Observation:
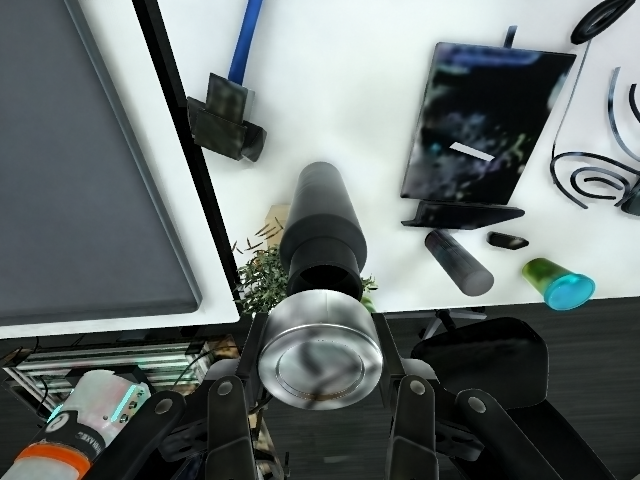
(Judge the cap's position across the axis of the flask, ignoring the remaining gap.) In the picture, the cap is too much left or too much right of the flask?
Too much left

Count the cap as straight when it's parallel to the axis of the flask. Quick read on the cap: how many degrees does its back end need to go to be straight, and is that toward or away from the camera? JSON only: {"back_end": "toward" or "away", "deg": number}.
{"back_end": "away", "deg": 3.3}

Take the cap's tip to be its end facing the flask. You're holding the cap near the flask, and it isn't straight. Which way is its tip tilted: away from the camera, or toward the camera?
away
